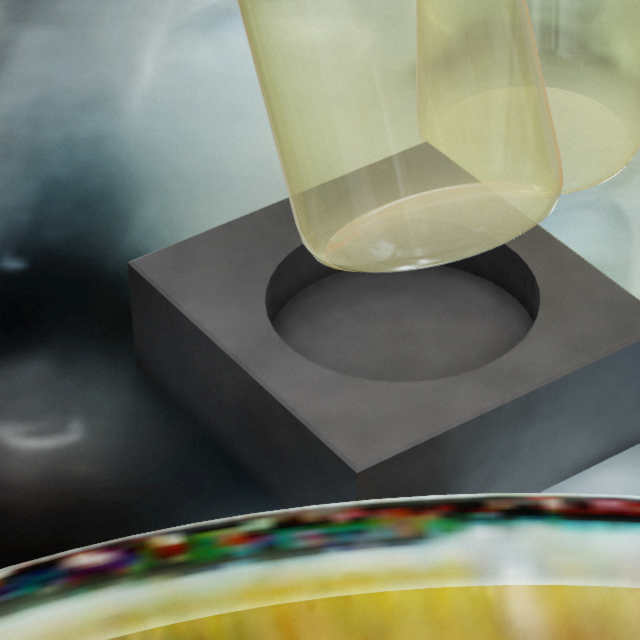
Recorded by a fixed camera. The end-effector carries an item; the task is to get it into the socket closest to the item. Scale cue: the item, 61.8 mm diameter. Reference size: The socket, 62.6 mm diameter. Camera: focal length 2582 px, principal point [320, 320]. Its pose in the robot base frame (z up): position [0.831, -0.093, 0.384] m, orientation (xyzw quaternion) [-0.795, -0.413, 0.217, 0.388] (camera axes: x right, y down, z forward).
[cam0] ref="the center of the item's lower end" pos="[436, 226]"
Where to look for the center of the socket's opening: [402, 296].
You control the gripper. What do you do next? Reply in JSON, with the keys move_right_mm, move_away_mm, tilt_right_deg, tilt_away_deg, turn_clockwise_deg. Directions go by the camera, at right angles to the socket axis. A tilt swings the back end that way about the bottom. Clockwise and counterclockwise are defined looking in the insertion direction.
{"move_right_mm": -7.8, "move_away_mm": -9.7, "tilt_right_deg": 13, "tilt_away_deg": -16, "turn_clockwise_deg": 0}
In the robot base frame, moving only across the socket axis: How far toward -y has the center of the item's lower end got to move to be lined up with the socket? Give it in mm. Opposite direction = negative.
12.0
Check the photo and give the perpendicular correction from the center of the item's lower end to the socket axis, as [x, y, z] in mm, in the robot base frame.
[3.3, -12.0, 0.0]
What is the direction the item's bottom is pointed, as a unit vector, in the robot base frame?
[0.34, 0.03, -0.94]
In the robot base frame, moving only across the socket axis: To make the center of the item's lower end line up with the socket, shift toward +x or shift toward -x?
+x
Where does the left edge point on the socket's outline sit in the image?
[265, 296]
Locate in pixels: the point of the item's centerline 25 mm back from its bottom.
[411, 124]
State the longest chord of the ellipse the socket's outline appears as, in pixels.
274
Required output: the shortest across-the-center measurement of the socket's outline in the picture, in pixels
164
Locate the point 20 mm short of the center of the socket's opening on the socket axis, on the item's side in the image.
[401, 224]
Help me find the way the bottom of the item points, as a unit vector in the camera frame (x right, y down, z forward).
[0.24, 0.91, 0.35]
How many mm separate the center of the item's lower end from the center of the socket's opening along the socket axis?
12.6 mm
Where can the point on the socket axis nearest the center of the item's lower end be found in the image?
[402, 251]
